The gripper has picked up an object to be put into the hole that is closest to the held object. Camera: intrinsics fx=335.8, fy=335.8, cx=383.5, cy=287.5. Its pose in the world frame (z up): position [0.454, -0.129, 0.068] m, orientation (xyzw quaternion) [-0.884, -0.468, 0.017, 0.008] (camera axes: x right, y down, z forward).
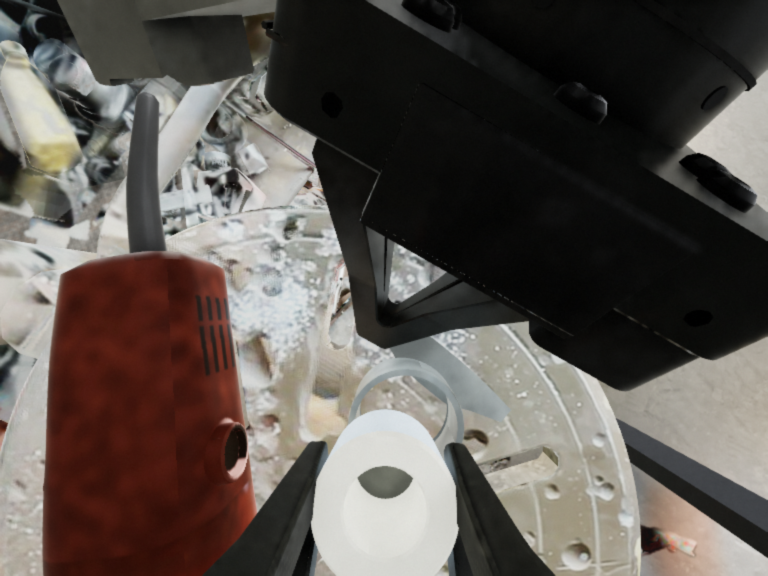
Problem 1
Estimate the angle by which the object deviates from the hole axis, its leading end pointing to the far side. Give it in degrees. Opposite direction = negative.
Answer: 9

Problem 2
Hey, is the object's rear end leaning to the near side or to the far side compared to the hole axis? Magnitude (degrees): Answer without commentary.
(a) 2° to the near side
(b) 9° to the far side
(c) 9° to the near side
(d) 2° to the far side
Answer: c

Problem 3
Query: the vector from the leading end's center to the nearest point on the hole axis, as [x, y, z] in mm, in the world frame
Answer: [-4.3, 11.2, 0.0]

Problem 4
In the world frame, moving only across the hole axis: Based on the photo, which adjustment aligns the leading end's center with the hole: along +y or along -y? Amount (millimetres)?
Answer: +y, 11 mm

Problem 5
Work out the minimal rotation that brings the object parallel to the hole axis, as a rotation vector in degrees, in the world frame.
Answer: [6, 7, 0]

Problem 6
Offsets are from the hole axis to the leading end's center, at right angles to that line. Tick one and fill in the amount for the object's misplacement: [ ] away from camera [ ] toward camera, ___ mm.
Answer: Away from camera, 10 mm

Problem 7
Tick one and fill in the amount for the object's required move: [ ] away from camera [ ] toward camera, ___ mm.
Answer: Toward camera, 10 mm

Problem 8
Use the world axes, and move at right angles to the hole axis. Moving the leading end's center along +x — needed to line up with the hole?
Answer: No
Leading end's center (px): (385, 464)
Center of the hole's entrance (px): (405, 427)
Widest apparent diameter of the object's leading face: 115 px
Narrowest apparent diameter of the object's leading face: 106 px
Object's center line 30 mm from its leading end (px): (385, 507)
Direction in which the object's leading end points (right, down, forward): [0.01, 0.18, 0.98]
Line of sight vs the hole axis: 21°
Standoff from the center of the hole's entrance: 6 mm
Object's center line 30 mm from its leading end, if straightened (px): (383, 528)
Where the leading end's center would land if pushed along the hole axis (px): (385, 456)
